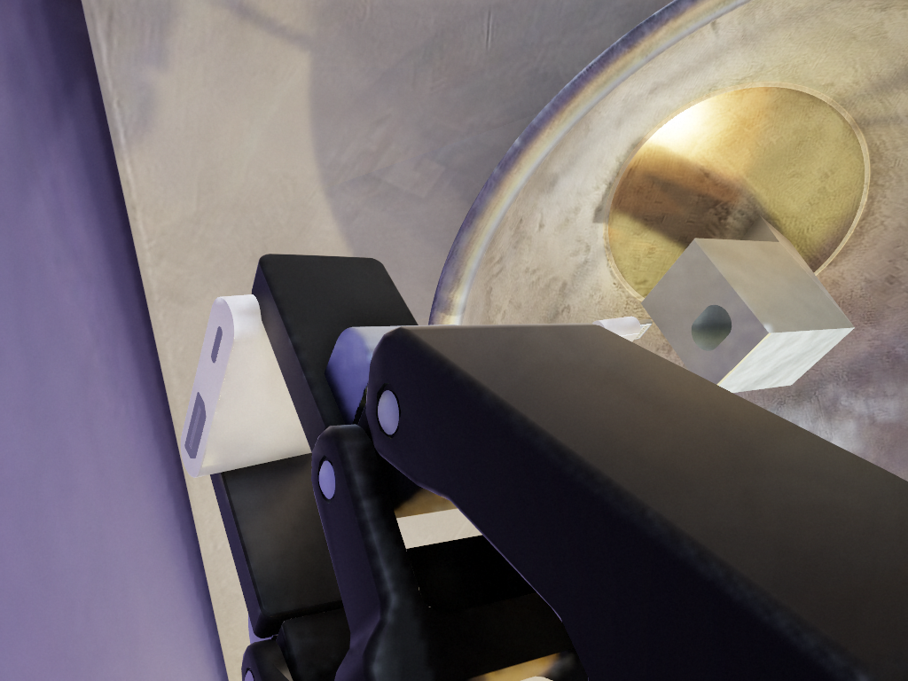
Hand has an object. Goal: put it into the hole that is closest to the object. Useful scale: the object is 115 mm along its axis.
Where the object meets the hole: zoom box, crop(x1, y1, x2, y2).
crop(630, 240, 800, 410)
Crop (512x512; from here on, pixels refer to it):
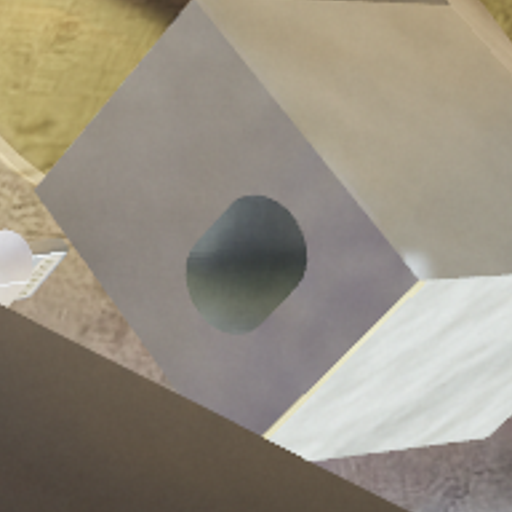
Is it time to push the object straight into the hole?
Not yet. Tilt the object's back end 4° up in the image and 3° farther from the camera, pivoting on its leading end. Shift the object 4 mm closer to the camera. Then slide it straight in.
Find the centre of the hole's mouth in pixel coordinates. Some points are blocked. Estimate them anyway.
(244, 265)
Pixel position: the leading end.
(47, 267)
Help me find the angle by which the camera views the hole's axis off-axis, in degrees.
37°
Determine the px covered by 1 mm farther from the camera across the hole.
9.6
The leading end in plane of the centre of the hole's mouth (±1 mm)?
No
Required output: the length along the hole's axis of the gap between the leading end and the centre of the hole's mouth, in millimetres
22 mm
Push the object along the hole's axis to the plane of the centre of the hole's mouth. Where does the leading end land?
(211, 259)
